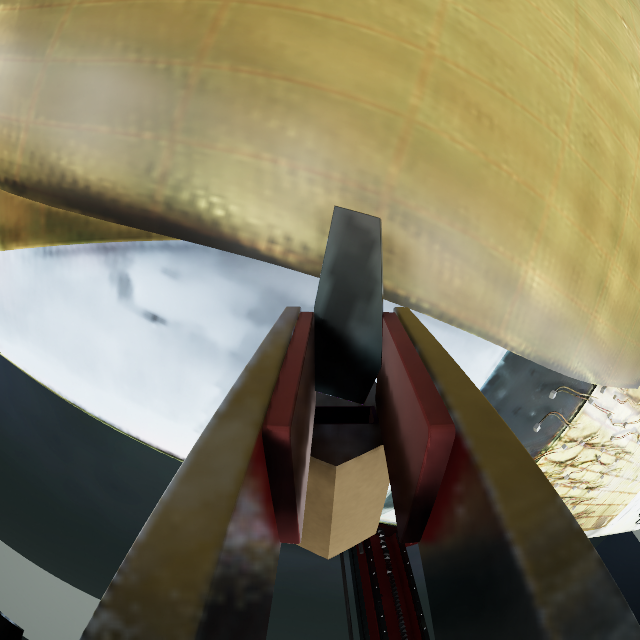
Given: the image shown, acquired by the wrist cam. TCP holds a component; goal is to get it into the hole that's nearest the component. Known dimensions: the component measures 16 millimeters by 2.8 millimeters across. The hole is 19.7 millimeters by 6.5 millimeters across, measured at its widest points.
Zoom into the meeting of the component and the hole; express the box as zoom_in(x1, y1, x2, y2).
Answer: zoom_in(190, 150, 530, 490)
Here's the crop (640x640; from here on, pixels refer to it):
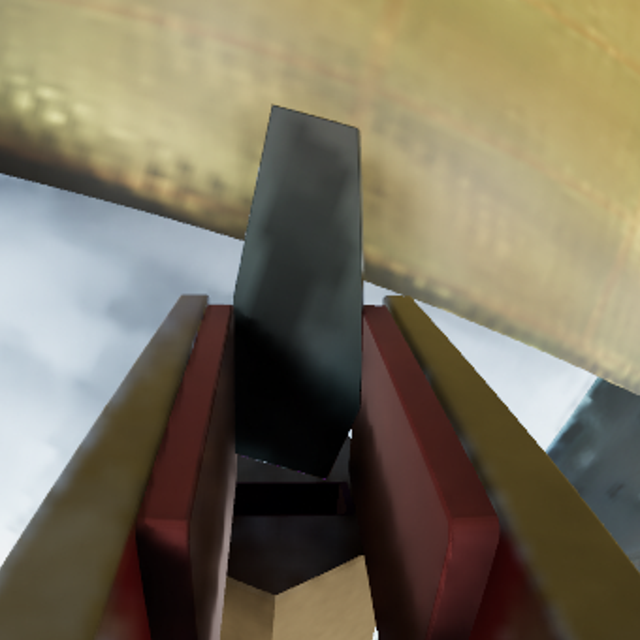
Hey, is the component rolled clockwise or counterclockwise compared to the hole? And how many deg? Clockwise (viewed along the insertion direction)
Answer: clockwise, 18 deg
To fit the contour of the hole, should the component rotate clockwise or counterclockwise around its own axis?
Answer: counterclockwise
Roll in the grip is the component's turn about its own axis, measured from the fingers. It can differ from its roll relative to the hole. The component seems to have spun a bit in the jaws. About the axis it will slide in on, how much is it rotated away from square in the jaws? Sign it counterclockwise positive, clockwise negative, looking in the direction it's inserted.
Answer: -14°
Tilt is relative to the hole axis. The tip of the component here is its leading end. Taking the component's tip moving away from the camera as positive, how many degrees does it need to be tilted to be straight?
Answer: 12°
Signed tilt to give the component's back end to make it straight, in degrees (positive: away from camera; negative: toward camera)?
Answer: -12°
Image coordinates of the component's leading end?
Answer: (292, 471)
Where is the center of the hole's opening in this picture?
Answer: (267, 498)
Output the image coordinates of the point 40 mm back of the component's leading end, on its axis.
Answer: (307, 136)
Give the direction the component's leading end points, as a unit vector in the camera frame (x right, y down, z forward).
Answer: [-0.03, 0.99, 0.15]
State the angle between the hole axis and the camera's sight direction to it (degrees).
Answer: 52 deg
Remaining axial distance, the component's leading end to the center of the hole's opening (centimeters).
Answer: 0.45 cm
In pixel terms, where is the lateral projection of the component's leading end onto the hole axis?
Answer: (269, 470)
